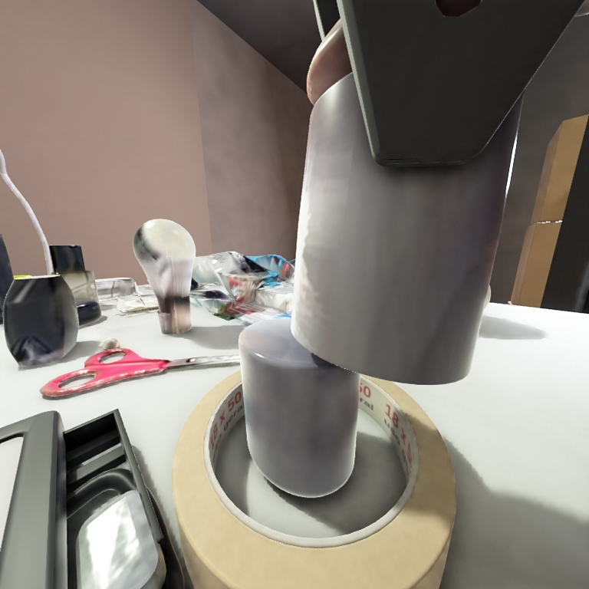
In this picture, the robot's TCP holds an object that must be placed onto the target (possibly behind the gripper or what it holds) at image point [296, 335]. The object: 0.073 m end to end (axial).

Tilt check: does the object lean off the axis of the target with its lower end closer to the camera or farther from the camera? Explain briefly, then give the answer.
If it were straight, the object would be seen about 67° from end-on
It's seen about 66° from end-on
Its back end leans 67 - 66 = 1° closer to the camera, so its lower end points farther from the camera
Final answer: farther
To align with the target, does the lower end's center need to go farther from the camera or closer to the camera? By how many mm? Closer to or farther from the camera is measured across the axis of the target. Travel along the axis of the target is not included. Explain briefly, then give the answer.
Lower end at x=366, y=337, target at x=296, y=335
Gap along the axis ≈ 5.7 mm
Pushed straight on, it lands at x=365, y=354
Its miss has a component of 14.6 px closer to the camera
Scale that way ≈ 1.27 px/mm
Offset = 14.6 / 1.27 = 11.5 mm
Final answer: farther, 11.5 mm
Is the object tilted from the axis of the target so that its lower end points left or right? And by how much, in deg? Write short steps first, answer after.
Lower end at x=366, y=337
30 mm back along its center line: x=380, y=235
If it were straight, that would be at x=373, y=235
The difference has a component of 6.4 px right
At about 3.86 px/mm, that's 6.4 / 3.86 = 1.7 mm
Its back end leans asin(1.7 / 30) = 3° that way, so its lower end points left
Final answer: left, 3°
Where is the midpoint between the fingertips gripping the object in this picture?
x=398, y=193
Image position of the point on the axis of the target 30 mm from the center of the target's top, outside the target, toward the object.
x=296, y=255
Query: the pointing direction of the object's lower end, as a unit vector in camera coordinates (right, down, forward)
[-0.04, 0.96, 0.26]
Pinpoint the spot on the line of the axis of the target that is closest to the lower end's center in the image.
x=296, y=321
